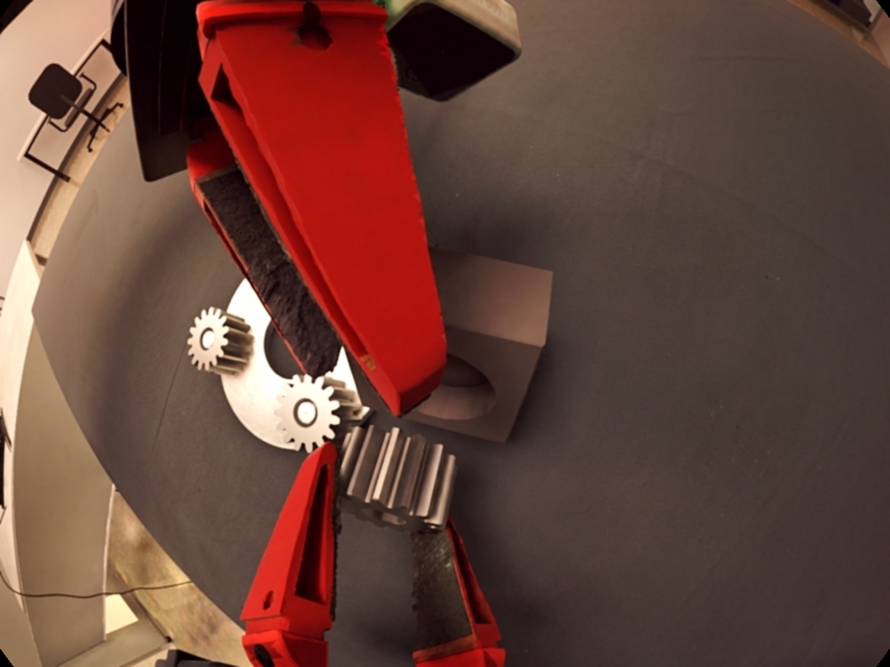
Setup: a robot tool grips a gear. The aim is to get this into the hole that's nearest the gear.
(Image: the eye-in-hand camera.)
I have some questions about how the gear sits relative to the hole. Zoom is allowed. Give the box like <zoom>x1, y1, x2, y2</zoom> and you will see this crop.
<zoom>260, 260, 560, 560</zoom>
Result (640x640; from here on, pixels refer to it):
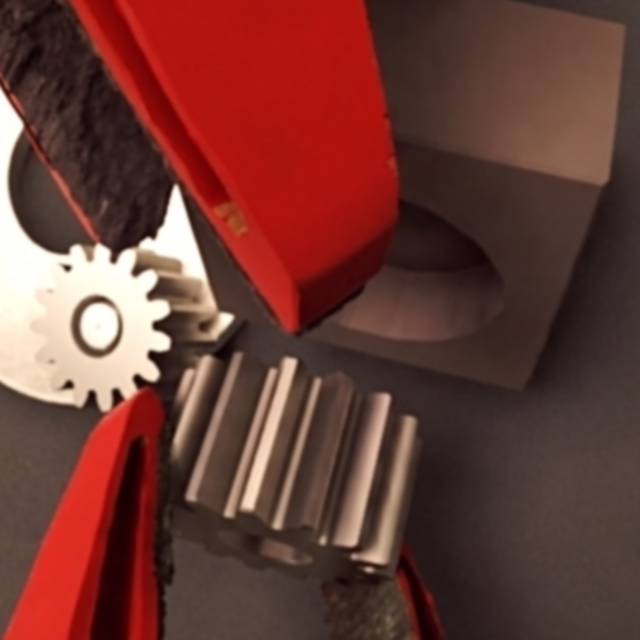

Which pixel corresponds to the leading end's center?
(302, 412)

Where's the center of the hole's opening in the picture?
(367, 271)

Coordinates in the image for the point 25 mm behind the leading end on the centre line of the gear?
(263, 546)

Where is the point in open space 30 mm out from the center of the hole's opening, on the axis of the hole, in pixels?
(309, 439)

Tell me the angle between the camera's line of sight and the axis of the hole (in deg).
60°

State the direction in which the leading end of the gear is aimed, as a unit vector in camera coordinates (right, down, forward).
[0.19, -0.72, 0.66]

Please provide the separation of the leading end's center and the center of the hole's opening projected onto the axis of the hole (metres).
0.0196 m

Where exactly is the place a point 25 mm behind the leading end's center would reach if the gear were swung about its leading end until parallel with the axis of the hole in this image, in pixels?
(254, 545)

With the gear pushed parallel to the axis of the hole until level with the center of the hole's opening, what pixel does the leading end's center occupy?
(335, 317)

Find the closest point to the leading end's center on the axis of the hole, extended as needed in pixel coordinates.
(330, 377)

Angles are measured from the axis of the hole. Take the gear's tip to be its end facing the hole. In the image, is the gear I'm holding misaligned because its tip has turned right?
No

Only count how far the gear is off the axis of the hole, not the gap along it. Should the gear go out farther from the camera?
No

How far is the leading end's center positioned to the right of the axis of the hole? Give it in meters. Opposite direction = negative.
-0.0024

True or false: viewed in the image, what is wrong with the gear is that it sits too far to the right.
False

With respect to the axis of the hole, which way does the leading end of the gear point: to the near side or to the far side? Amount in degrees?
far side, 4°

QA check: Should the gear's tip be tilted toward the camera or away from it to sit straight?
The tip should be tilted 4° toward the camera.
